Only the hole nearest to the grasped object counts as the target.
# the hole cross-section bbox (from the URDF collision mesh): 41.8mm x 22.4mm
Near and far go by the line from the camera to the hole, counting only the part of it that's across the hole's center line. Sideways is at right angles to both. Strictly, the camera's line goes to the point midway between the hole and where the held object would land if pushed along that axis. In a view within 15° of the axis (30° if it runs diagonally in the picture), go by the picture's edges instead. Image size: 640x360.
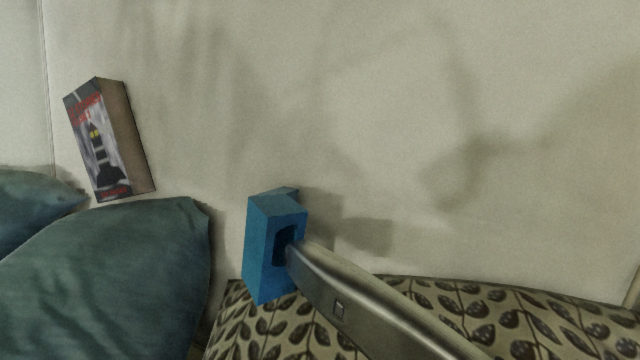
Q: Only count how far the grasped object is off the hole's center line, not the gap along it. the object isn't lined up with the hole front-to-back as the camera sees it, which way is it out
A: back, away from the camera
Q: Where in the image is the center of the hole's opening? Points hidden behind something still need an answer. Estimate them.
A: [284, 246]
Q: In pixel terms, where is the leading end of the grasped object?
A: [288, 251]
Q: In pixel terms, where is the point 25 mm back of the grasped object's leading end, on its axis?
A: [306, 266]
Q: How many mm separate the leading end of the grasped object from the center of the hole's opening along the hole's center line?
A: 2.4 mm
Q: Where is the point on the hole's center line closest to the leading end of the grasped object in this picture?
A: [286, 248]
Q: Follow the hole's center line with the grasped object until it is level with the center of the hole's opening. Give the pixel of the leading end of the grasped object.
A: [287, 249]
